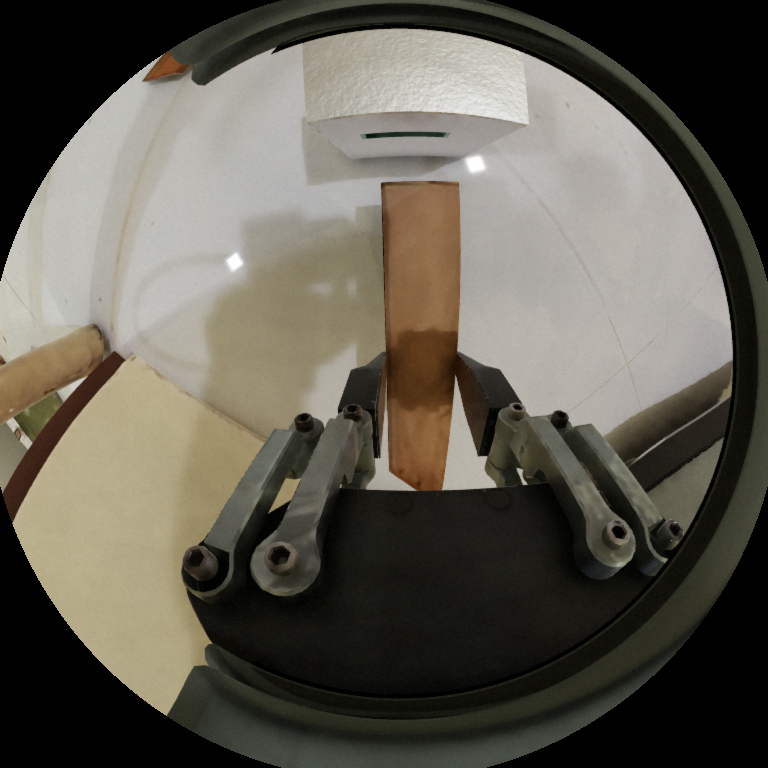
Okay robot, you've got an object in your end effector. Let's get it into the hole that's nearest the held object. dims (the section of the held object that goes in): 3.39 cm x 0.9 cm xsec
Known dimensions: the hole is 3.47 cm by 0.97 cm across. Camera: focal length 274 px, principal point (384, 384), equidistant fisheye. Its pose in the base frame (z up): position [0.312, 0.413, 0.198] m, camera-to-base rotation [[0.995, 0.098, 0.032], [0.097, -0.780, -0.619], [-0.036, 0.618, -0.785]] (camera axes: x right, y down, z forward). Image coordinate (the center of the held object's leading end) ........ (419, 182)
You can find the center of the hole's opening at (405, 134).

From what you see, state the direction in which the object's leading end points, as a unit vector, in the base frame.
[-0.13, 0.96, -0.24]

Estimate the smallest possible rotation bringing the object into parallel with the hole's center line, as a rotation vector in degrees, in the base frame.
[14, 2, 1]

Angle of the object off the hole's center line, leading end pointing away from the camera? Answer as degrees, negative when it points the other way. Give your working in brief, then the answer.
If it were straight, the object would be seen about 86° from end-on
It's seen about 72° from end-on
Its rear end leans 86 - 72 = 14° nearer to the camera, so its leading end points further from the camera
So: 14

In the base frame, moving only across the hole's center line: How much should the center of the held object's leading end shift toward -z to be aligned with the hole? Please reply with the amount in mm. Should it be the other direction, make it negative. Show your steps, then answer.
Move to the right ≈ -5.2 mm, along [0.99, 0.15, 0.07]
Move further from the camera ≈ 0.2 mm, along [0.07, 0.01, -1.00]
z: -5.2 × 0.07 + 0.2 × -1.0 = -0.6 mm
So: 0.6

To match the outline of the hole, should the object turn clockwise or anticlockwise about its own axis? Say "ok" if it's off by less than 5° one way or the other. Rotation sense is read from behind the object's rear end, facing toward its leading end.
ok

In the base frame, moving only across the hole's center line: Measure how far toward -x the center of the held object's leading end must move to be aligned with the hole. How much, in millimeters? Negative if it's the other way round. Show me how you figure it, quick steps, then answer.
Move to the right ≈ -5.2 mm, along [0.99, 0.15, 0.07]
Move further from the camera ≈ 0.2 mm, along [0.07, 0.01, -1.00]
x: -5.2 × 0.99 + 0.2 × 0.07 = -5.1 mm
So: 5.1

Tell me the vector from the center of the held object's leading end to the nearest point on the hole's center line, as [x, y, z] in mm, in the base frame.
[-5.1, -0.8, -0.5]

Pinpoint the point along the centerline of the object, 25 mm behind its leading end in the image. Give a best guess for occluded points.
(421, 234)

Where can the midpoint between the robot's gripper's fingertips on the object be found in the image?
(420, 356)

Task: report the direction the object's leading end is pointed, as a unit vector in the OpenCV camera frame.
[-0.03, -0.91, -0.41]

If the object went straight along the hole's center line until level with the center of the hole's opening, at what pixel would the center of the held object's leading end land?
(417, 133)
